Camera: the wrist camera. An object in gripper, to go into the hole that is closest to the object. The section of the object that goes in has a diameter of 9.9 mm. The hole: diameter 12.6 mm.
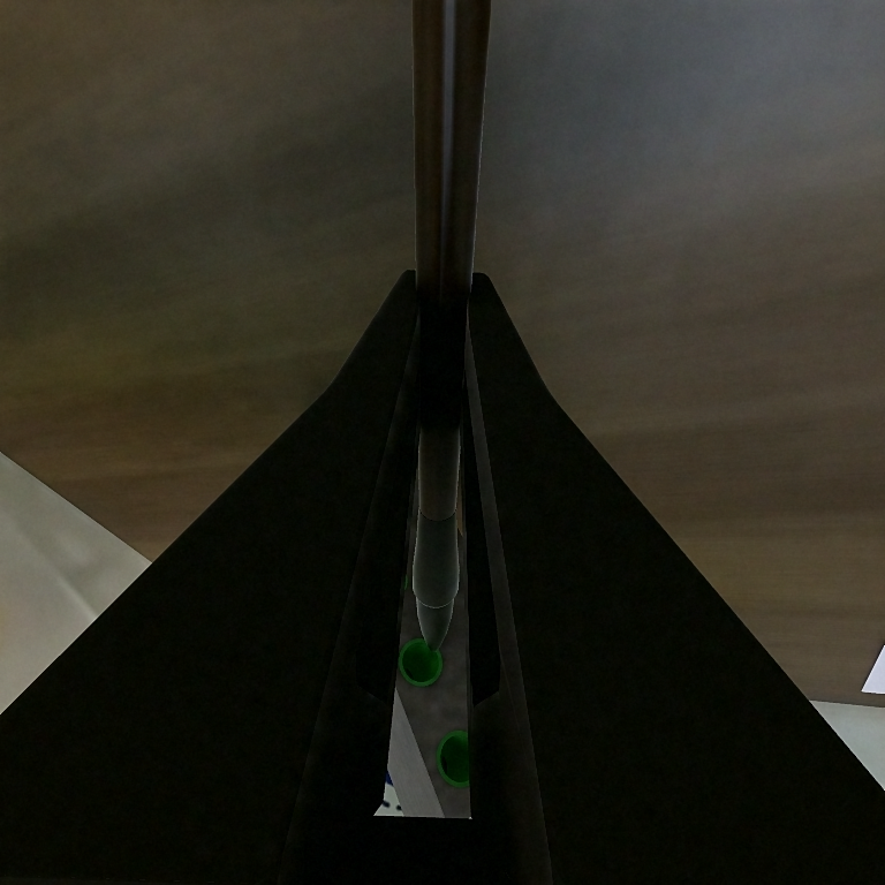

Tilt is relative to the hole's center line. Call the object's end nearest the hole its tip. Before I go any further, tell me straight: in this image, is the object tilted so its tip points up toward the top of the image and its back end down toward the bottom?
No
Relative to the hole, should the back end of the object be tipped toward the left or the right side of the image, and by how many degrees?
Toward the right side, 16.4 degrees
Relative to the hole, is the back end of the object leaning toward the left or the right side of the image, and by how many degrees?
Toward the left side, 16.4 degrees
